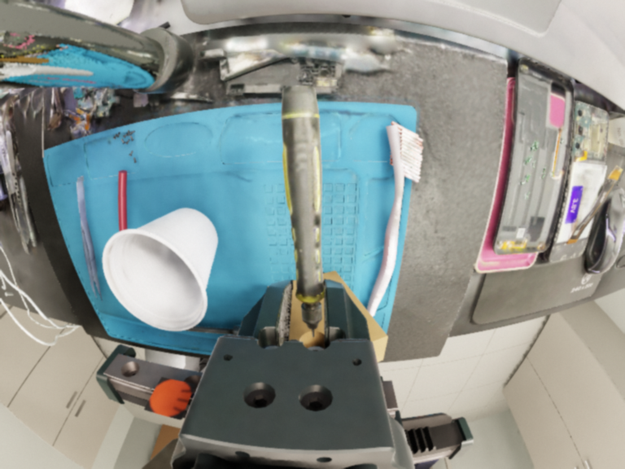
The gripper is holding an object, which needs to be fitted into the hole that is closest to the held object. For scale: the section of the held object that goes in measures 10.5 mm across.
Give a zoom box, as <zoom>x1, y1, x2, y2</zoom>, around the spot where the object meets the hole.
<zoom>250, 260, 370, 380</zoom>
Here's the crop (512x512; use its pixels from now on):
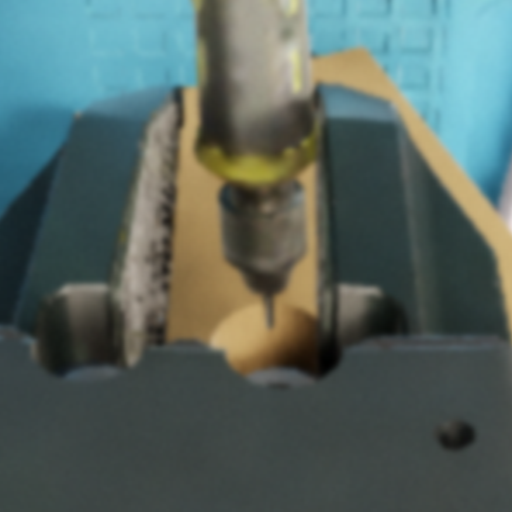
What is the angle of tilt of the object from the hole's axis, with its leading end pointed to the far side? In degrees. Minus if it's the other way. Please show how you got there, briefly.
If it were straight, the object would be seen about 42° from end-on
It's seen about 50° from end-on
Its rear end leans 50 - 42 = 8° to the far side, so its leading end points to the near side
=> -8
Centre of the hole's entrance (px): [270, 344]
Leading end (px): [270, 327]
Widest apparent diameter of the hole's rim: 118 px
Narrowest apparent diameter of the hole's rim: 86 px
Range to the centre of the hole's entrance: 15.4 cm
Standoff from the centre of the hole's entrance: 3.6 mm
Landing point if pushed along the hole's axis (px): [271, 345]
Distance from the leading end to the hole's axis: 0.2 mm
